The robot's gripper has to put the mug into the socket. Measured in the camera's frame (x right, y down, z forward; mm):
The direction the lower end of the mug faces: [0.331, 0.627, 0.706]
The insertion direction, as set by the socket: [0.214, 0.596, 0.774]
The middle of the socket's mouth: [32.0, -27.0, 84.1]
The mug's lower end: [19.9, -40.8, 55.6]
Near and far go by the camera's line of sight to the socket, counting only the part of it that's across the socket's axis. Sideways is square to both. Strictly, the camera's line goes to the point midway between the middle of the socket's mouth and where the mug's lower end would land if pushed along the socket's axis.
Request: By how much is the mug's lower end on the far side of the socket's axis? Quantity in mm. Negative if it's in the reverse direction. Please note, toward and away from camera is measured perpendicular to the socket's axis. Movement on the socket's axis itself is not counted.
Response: -7.6
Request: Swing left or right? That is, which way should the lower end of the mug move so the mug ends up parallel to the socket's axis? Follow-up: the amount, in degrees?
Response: left, 8 degrees
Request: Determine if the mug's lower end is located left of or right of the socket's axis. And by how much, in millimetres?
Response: left, 3.3 mm
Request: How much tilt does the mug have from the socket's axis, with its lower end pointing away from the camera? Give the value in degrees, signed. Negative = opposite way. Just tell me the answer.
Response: -2
